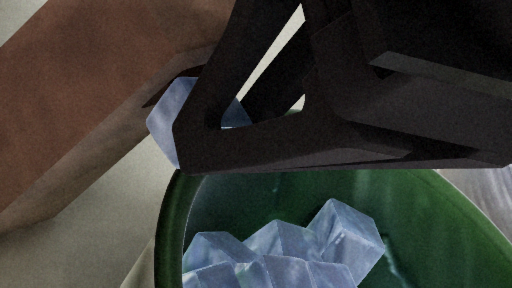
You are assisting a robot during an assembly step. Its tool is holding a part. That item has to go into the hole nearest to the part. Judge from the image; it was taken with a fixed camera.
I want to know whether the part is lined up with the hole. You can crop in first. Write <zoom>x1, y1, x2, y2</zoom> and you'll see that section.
<zoom>110, 0, 290, 180</zoom>
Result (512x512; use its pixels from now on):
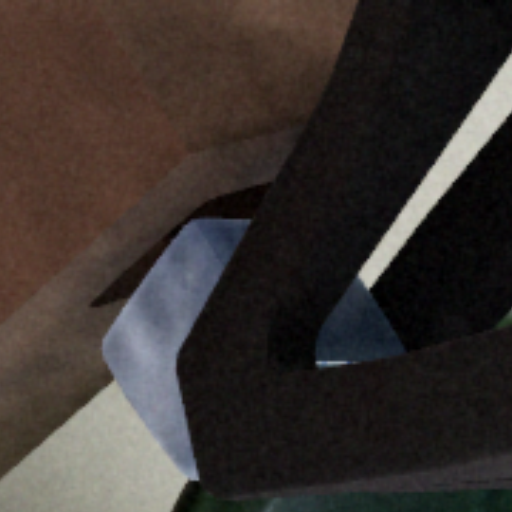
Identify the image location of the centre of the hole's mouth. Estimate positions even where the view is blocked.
[204, 238]
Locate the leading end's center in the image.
[205, 276]
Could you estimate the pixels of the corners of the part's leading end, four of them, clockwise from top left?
[187, 209], [326, 213], [222, 341], [83, 340]
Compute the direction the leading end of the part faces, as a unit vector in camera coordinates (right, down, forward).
[-0.49, -0.75, 0.44]
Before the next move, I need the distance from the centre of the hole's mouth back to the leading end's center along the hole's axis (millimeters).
4
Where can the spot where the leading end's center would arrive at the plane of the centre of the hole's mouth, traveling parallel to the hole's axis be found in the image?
[184, 244]
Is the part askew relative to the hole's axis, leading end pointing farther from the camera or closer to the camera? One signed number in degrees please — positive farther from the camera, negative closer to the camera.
16
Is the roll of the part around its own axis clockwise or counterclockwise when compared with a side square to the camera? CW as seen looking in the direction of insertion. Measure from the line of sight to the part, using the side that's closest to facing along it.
Counterclockwise
